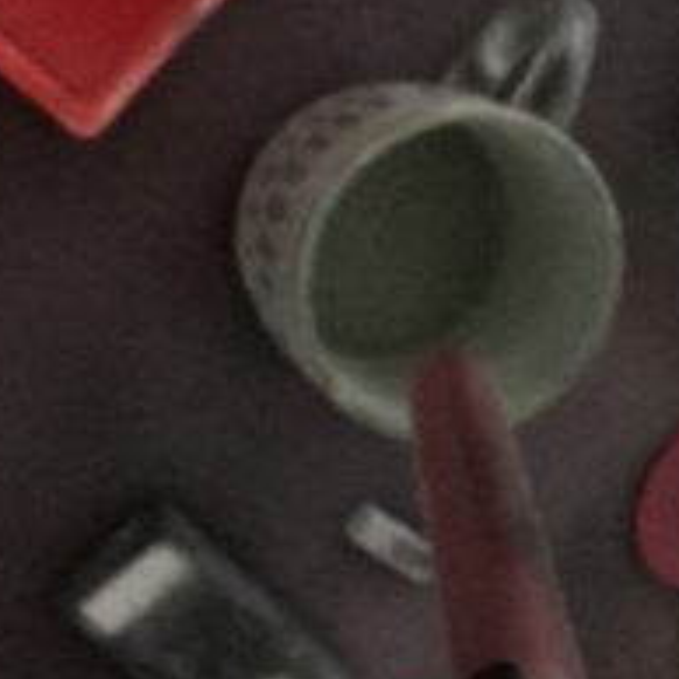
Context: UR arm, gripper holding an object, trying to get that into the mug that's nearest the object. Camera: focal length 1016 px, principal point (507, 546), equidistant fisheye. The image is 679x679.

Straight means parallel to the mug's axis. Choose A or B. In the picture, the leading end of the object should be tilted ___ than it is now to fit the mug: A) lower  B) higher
A
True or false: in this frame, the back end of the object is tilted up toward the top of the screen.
False
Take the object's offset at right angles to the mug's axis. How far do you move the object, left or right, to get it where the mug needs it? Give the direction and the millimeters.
29.7 mm right
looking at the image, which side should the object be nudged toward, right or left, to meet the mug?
right
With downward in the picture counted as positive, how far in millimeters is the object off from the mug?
+2.9 mm
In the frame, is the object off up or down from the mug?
down
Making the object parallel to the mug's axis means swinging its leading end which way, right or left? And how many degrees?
Left, 14.4 degrees
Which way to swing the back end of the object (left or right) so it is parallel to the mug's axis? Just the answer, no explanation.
Right
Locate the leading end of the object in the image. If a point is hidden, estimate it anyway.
(451, 386)
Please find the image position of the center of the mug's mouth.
(468, 281)
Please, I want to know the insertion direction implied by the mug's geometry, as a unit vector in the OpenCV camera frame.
[-0.40, -0.46, 0.79]
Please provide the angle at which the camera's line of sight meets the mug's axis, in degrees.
25.9 degrees
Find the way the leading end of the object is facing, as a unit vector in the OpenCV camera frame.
[-0.16, -0.61, 0.77]
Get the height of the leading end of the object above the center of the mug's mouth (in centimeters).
6.53 cm
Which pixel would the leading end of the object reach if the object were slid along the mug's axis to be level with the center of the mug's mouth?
(362, 305)
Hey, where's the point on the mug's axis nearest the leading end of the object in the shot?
(581, 354)
